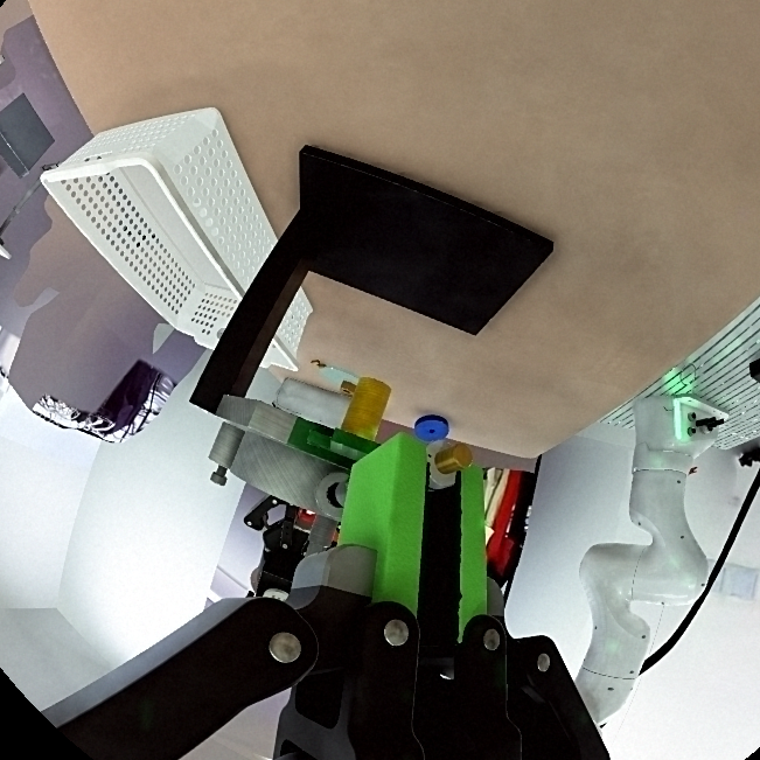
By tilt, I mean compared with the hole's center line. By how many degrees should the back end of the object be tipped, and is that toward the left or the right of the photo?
23°, toward the left.
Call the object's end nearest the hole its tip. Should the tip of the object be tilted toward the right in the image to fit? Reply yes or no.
yes
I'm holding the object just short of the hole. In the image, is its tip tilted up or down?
Down
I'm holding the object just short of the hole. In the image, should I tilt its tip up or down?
Up
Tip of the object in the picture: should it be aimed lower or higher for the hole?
higher
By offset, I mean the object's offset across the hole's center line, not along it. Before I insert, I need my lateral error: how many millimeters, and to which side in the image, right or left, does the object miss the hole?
2.1 mm, right
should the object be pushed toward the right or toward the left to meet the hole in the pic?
toward the left
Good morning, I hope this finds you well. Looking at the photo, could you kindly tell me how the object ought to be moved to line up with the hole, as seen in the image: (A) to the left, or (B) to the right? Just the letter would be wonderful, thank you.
A
